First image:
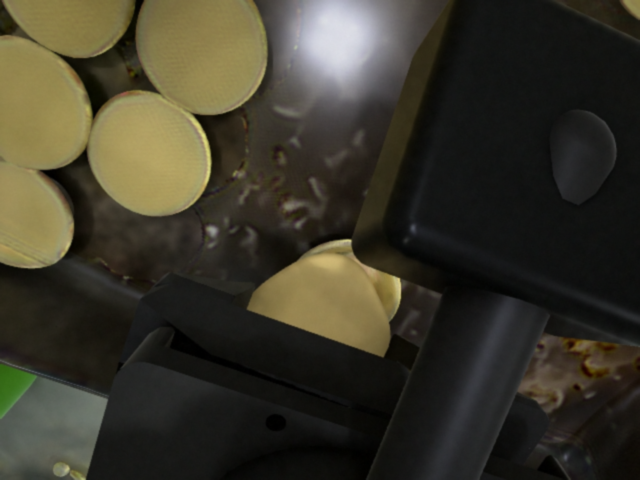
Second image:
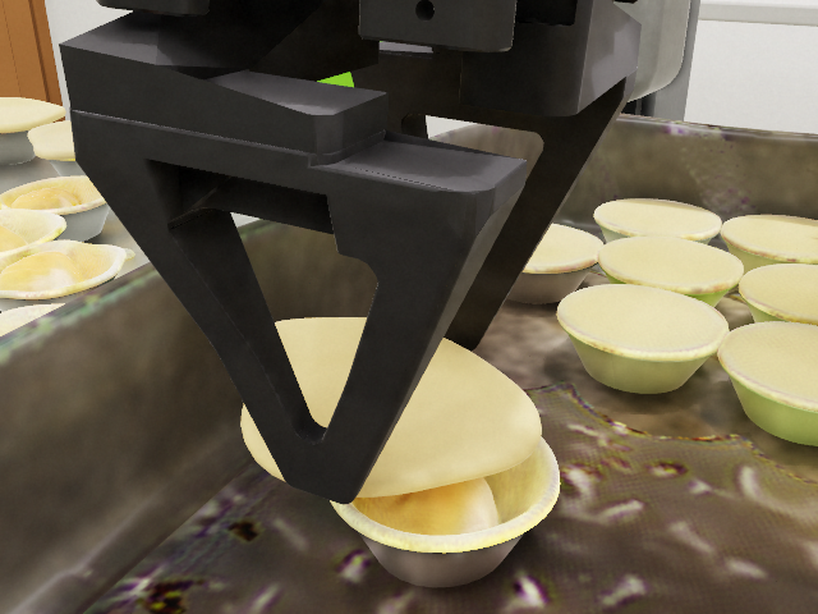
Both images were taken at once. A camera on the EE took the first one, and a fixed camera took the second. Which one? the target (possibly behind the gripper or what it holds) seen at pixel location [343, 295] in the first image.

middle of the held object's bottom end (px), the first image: (320, 322)
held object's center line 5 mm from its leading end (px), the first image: (319, 327)
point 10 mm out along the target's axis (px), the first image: (344, 306)
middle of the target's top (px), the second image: (438, 458)
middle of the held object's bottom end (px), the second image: (389, 413)
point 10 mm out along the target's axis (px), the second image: (439, 420)
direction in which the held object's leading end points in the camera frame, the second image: [-0.05, 0.90, 0.43]
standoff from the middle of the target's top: 0.0047 m
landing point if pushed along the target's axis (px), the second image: (389, 430)
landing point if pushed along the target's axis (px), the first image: (320, 316)
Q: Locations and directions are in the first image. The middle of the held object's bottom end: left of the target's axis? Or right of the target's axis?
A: left
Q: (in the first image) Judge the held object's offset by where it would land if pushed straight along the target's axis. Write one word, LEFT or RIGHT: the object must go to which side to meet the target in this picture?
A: RIGHT
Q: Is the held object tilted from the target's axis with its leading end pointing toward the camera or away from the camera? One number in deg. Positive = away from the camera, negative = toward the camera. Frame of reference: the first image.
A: 3.2
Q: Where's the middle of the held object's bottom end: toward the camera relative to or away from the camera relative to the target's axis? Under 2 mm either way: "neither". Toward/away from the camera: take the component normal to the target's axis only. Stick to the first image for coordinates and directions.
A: away
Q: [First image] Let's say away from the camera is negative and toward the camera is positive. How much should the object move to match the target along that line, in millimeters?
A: +11.4 mm
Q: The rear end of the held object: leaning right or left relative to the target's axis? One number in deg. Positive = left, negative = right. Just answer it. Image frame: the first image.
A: -0.6
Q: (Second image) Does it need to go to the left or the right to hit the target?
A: right
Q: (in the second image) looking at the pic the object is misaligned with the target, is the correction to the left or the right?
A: to the right
